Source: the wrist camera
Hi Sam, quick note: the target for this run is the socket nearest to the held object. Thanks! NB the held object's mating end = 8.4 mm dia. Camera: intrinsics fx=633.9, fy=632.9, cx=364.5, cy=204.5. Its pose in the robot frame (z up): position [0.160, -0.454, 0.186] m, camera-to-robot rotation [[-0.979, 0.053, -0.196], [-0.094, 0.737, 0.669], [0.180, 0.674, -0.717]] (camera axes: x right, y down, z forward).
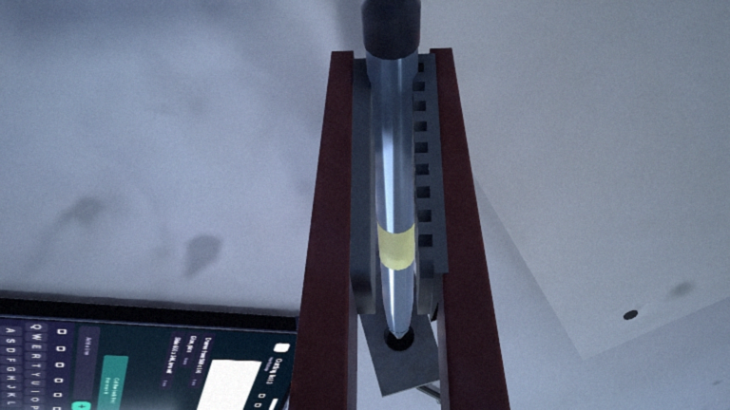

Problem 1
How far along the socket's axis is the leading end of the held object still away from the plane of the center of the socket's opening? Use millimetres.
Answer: Can't tell exactly from nearly end-on: probably 0 to 15 mm. A look from the side would help.
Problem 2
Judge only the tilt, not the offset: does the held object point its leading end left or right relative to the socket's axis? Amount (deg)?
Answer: left, 0.4 degrees
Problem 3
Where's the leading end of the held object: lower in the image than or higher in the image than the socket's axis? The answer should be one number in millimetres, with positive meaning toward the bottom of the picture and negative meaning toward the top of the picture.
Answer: 0.1
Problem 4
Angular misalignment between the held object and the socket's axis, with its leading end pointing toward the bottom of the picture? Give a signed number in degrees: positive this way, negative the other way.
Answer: 19.6
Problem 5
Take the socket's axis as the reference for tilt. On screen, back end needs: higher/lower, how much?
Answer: Lower, 19.6°
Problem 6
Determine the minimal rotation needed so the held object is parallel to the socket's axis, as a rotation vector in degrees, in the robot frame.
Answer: [-19, -3, 5]
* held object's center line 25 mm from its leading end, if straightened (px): (397, 330)
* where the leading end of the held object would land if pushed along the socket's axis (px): (399, 336)
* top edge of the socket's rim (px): (398, 320)
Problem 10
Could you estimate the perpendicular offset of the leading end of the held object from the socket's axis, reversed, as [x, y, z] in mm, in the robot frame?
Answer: [0.0, 0.0, -0.1]
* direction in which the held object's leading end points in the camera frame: [0.05, 0.56, 0.82]
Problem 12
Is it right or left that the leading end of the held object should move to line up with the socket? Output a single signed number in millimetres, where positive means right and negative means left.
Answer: -0.1
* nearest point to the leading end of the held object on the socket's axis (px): (398, 335)
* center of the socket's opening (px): (399, 335)
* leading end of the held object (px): (399, 335)
